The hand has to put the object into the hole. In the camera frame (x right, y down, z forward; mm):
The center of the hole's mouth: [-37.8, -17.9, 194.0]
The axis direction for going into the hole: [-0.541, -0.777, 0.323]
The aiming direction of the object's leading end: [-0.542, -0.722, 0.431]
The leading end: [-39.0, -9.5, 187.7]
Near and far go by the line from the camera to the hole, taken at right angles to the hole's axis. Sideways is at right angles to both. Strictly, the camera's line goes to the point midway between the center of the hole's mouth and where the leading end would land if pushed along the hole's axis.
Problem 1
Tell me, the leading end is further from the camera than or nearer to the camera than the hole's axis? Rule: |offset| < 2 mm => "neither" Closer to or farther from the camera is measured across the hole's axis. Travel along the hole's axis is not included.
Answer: Nearer
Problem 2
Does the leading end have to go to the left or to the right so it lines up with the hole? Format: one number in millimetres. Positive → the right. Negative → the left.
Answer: 6
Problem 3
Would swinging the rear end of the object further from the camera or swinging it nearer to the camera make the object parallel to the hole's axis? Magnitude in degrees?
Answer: Further, 6.8 degrees
